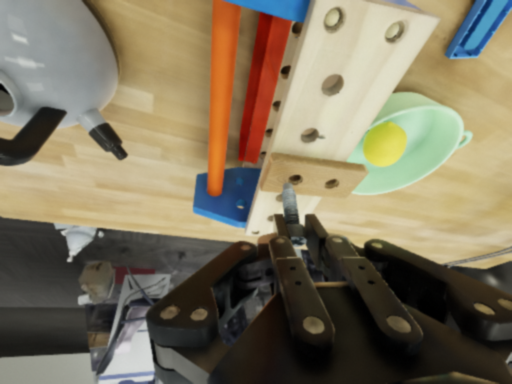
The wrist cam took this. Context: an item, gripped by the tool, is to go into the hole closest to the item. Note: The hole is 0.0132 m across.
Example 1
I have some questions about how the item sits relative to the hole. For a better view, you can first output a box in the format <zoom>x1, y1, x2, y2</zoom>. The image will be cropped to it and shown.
<zoom>250, 140, 350, 240</zoom>
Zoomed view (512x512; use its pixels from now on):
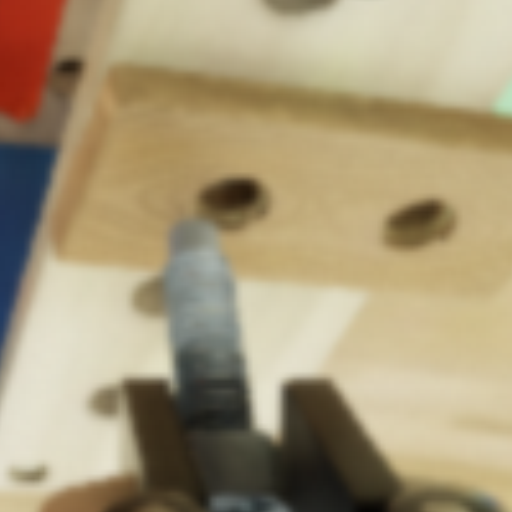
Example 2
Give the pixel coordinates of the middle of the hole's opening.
x=231, y=205
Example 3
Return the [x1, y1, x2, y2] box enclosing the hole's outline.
[192, 179, 269, 230]
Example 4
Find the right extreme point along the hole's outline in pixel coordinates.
x=270, y=196
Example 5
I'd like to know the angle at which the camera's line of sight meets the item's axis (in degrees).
51
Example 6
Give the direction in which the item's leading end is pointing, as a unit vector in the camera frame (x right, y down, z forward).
[-0.01, -0.79, 0.62]
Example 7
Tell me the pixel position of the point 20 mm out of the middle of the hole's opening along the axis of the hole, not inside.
x=253, y=299
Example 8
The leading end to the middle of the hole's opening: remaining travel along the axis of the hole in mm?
7.6 mm
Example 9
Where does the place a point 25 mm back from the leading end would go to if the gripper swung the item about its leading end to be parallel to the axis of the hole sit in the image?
x=218, y=358
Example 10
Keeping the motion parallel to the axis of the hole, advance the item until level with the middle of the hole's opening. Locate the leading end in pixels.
x=185, y=197
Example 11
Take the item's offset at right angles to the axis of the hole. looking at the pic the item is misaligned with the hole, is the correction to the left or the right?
to the right
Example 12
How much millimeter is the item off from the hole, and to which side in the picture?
7.4 mm to the left
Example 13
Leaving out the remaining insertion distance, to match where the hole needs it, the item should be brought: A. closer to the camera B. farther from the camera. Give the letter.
B
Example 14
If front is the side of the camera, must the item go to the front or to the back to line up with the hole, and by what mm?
To the back, 4.7 mm.
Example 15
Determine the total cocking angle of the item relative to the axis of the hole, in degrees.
3
